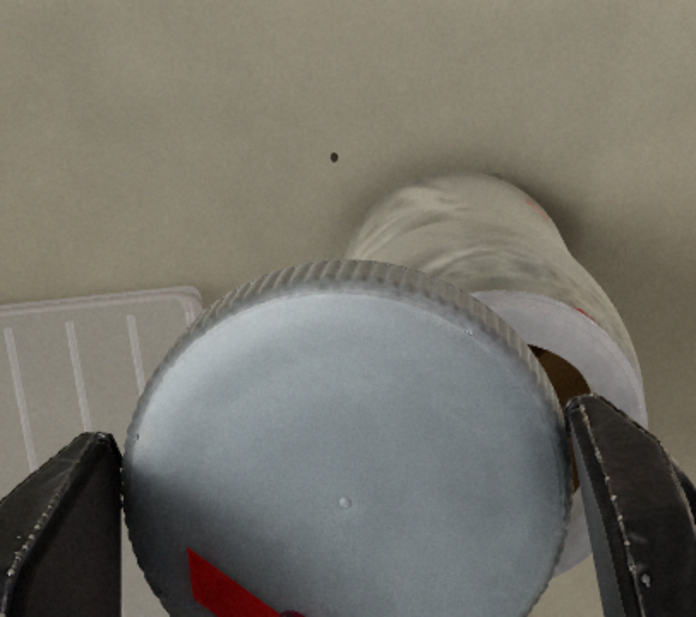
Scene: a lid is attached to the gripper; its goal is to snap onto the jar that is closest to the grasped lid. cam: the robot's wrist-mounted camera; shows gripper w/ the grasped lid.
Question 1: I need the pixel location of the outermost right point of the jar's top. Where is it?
[648, 438]

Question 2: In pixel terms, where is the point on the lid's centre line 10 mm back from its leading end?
[344, 504]

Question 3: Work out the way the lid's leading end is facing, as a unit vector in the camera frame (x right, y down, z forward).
[0.01, -0.25, 0.97]

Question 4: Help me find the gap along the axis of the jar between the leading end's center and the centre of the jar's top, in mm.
32.4 mm

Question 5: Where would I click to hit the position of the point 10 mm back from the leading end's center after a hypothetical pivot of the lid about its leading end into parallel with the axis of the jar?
[351, 504]

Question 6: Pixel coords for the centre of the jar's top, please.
[496, 453]

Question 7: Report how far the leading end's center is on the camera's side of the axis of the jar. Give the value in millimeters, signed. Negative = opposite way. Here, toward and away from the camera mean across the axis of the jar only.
12.0

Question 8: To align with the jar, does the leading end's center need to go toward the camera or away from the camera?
Away

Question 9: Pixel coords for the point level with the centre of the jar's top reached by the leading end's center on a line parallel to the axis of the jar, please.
[358, 387]

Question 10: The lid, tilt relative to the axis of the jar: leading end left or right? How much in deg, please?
Right, 4°

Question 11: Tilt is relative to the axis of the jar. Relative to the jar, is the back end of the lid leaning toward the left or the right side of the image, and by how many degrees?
Toward the left side, 4 degrees

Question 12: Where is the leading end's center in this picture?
[353, 470]

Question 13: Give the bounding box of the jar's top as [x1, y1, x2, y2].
[345, 306, 645, 592]

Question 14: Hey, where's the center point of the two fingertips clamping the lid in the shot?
[341, 445]

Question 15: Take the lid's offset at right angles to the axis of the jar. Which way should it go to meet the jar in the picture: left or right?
Right

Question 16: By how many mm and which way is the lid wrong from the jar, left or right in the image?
18.6 mm left

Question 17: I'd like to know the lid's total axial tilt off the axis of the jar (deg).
4°
